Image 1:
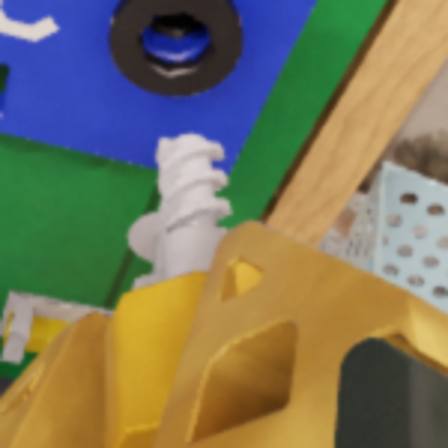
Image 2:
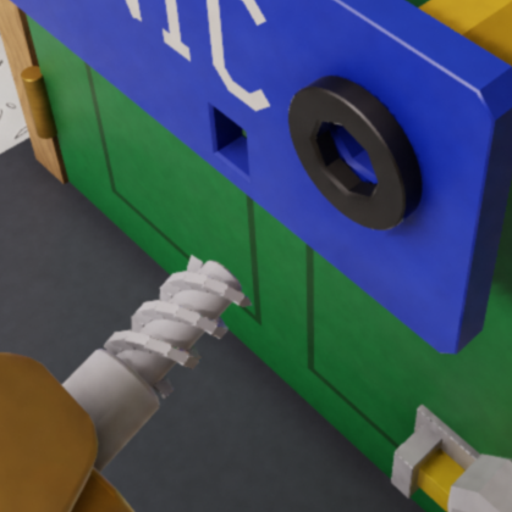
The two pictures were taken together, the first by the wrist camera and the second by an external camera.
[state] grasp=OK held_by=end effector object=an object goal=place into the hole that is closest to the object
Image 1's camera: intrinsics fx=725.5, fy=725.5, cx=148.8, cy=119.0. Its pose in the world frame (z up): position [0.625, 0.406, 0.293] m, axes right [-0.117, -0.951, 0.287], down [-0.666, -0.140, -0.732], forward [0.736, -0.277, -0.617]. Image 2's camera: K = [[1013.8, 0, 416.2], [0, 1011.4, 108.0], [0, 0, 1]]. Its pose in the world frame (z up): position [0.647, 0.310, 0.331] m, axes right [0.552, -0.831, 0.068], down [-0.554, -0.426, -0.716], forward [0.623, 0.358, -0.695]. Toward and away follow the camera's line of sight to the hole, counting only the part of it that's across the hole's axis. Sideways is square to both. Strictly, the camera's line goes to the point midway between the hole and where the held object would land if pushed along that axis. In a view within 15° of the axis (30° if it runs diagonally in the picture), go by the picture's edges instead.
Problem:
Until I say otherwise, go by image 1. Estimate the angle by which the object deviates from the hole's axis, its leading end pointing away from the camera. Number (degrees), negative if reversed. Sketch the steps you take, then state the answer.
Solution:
Leading end at (189, 144)
20 mm back along its center line: (199, 260)
If it were straight, that would be at (190, 244)
The difference has a component of 17.4 px further from the camera
At about 4.86 px/mm, that's 17.4 / 4.86 = 3.6 mm
Its tail end leans asin(3.6 / 20) = 10° that way, so its leading end points nearer to the camera
So: -10
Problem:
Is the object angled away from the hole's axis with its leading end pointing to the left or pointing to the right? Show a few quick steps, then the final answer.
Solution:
Leading end at (189, 144)
20 mm back along its center line: (199, 260)
If it were straight, that would be at (190, 244)
The difference has a component of 9.8 px to the right
At about 7.43 px/mm, that's 9.8 / 7.43 = 1.3 mm
Its tail end leans asin(1.3 / 20) = 4° that way, so its leading end points to the left
So: left
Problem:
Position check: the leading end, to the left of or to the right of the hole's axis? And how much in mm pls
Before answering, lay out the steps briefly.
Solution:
Leading end at (189, 144), hole at (175, 44)
Gap along the axis ≈ 24.2 mm
Pushed straight in, it lands at (188, 55)
Its miss has a component of 12.4 px to the right
Scale that way ≈ 5.59 px/mm
Offset = 12.4 / 5.59 = 2.2 mm
So: right, 2.2 mm
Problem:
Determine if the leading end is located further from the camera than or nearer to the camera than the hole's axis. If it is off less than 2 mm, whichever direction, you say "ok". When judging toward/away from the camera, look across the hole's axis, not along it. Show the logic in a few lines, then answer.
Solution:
Image 1: leading end at (189, 144), hole at (175, 44)
Image 2: leading end at (225, 275), hole at (343, 161)
Let g be the gap along the axis, d the offset away from image 1's camera, and s the offset to the right in image 1
s ≈ 2.2 mm
In image 1 it looks 15.4 mm out along the axis: 0.55 g + 0.83 d - 0.01 s = 15.4
In image 2 it looks 21.1 mm out along the axis: 0.88 g + 0.3 d - 0.38 s = 21.1
Solving: g = 24.0 mm, d = 2.7 mm
So: further
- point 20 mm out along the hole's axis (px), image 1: (174, 115)
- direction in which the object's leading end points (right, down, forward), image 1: [-0.04, -0.76, 0.65]
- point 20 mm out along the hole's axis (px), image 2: (235, 237)
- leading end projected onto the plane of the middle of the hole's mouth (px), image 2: (357, 179)
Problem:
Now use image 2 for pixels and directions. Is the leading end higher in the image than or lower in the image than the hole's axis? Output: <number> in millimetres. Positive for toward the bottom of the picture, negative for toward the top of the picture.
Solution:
3.3
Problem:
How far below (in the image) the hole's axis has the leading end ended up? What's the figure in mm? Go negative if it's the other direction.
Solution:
3.3
